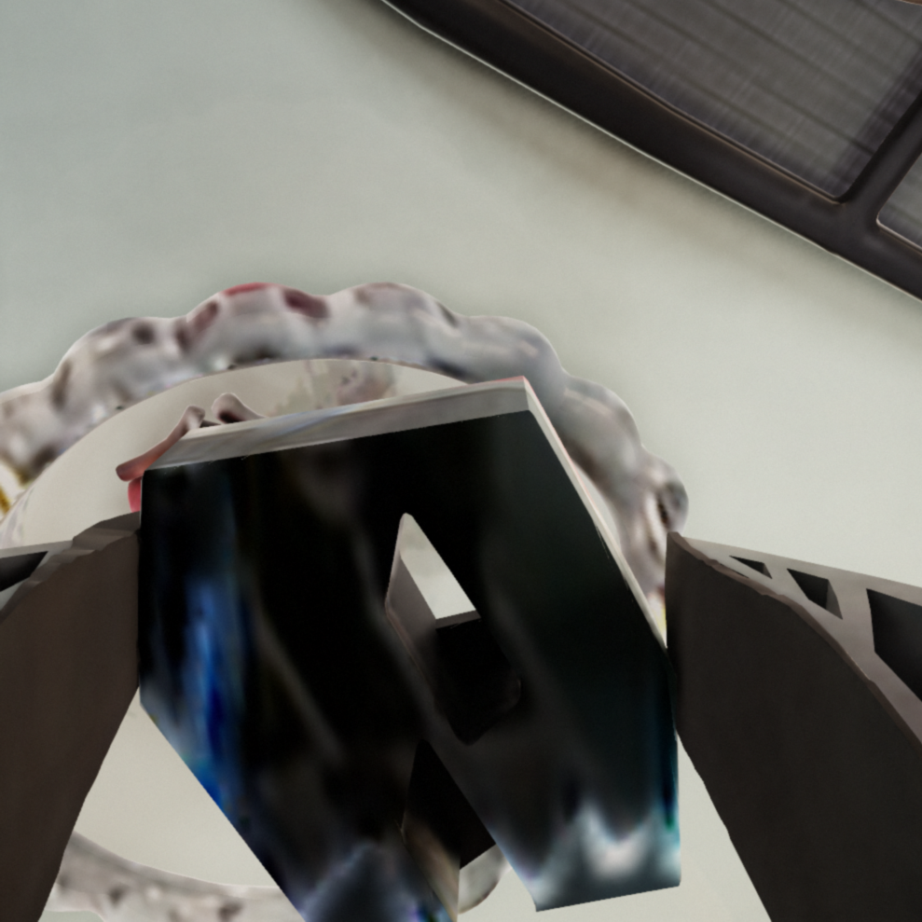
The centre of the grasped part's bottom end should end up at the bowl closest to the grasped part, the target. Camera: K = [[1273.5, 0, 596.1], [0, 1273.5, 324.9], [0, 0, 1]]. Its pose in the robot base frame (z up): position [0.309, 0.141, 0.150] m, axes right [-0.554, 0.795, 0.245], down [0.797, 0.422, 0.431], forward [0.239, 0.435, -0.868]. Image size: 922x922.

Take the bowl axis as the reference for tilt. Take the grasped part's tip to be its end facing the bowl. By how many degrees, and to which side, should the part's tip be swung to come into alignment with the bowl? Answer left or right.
5 degrees, left
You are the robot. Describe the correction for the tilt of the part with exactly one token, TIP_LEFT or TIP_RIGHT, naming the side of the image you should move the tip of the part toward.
TIP_LEFT
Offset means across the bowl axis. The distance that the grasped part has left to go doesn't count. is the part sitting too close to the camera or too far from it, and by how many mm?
too close to the camera, 11.9 mm
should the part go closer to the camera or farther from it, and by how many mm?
farther from the camera, 11.9 mm
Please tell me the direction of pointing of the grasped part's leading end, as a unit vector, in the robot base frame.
[0.19, 0.26, -0.95]
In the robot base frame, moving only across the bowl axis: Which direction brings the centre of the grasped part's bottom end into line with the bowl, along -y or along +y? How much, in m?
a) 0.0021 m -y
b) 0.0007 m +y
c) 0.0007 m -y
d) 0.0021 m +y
a
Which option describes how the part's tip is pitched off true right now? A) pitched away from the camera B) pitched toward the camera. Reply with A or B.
A
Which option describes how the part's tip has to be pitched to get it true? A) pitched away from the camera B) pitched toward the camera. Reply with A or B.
B
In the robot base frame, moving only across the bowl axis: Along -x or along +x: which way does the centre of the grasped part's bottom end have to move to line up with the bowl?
+x
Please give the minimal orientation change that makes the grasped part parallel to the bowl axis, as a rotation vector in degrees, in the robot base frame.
[-15, 11, 0]
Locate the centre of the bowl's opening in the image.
[320, 670]
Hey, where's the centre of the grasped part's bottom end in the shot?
[425, 625]
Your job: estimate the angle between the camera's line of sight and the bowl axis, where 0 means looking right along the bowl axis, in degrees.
41
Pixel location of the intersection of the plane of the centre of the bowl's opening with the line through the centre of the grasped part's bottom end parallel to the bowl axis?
[413, 565]
